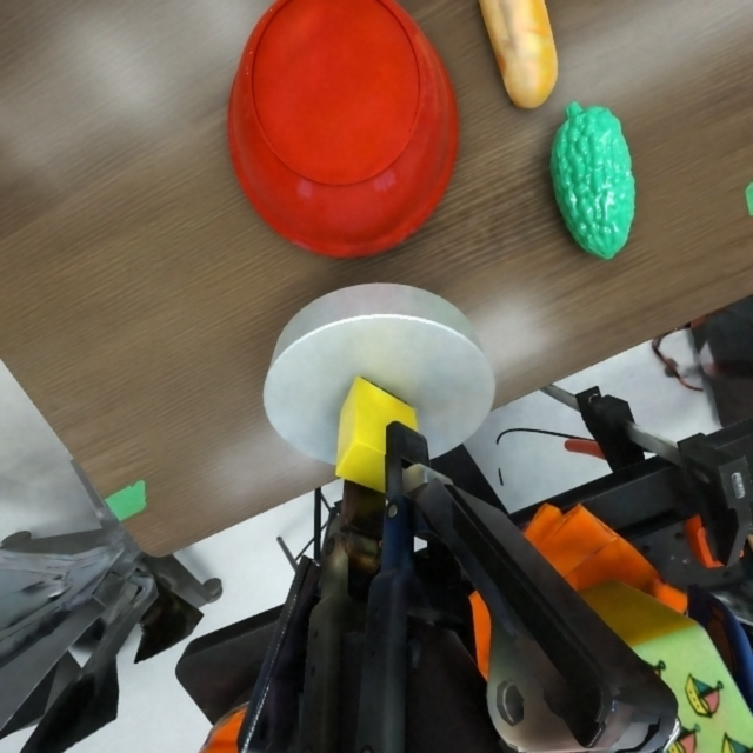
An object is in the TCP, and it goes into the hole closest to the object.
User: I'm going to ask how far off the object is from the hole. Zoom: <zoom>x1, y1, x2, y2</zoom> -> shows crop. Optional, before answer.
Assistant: <zoom>260, 310, 460, 510</zoom>
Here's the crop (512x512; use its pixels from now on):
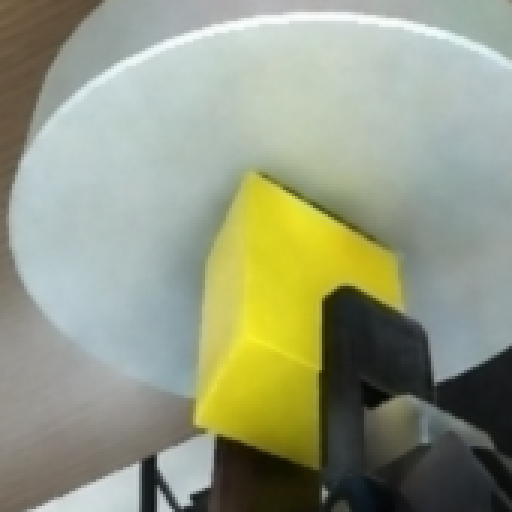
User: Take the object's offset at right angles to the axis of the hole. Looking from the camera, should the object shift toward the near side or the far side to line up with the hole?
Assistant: Far side
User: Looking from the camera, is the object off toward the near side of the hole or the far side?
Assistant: Near side
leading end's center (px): (300,257)
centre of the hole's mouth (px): (308,261)
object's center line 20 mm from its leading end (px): (303,336)
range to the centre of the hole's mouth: 17.8 cm
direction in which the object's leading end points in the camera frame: [-0.02, -0.68, 0.73]
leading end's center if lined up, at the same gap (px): (308,269)
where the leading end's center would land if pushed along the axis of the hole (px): (300,249)
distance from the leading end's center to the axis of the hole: 4.2 mm
